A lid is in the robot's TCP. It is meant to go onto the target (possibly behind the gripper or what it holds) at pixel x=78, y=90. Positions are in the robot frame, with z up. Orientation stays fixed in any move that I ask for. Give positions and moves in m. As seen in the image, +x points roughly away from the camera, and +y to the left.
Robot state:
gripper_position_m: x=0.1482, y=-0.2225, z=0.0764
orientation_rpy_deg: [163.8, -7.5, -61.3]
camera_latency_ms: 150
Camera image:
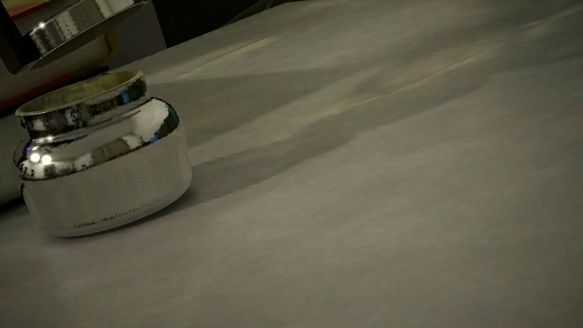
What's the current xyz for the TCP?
x=0.1482, y=-0.2225, z=0.0764
